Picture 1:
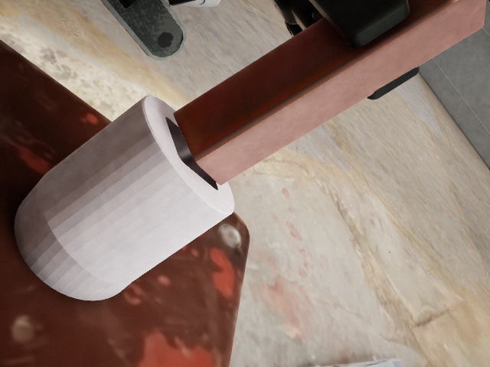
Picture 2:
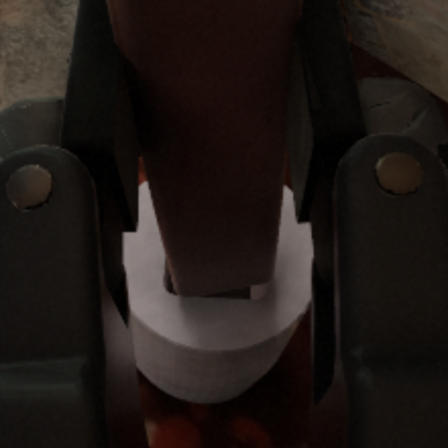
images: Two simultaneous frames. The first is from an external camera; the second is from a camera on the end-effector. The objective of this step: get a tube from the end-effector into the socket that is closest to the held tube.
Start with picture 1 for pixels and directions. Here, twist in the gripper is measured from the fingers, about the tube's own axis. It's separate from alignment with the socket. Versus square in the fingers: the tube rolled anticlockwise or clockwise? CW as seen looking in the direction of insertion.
Anticlockwise
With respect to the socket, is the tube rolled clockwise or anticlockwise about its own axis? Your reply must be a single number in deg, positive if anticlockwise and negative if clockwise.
+13
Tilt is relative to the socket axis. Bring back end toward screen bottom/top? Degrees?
Toward screen top, 4°
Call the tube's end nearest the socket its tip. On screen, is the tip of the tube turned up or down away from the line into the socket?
up
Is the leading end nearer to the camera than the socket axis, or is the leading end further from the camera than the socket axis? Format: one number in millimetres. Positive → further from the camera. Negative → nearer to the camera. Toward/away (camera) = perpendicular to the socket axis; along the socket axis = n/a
0.0
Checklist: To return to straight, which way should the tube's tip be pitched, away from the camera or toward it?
The tip should be pitched 4° away from the camera.
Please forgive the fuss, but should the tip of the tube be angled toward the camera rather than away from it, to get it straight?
No
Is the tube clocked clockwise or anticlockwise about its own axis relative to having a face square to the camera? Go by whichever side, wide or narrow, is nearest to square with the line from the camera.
Clockwise
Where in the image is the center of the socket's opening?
(192, 153)
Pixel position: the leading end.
(197, 150)
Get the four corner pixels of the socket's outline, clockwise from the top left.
(163, 113), (202, 148), (220, 193), (179, 159)
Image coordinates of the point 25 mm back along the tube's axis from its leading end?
(255, 114)
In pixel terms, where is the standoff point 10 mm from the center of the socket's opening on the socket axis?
(213, 137)
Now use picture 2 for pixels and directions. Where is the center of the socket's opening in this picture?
(216, 249)
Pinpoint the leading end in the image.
(216, 244)
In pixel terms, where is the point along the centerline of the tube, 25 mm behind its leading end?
(212, 193)
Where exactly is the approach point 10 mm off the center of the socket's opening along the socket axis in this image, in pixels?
(219, 231)
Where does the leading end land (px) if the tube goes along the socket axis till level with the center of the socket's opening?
(216, 248)
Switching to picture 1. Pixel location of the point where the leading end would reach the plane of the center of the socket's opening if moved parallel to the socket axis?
(192, 153)
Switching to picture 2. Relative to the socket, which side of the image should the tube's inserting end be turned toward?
Left
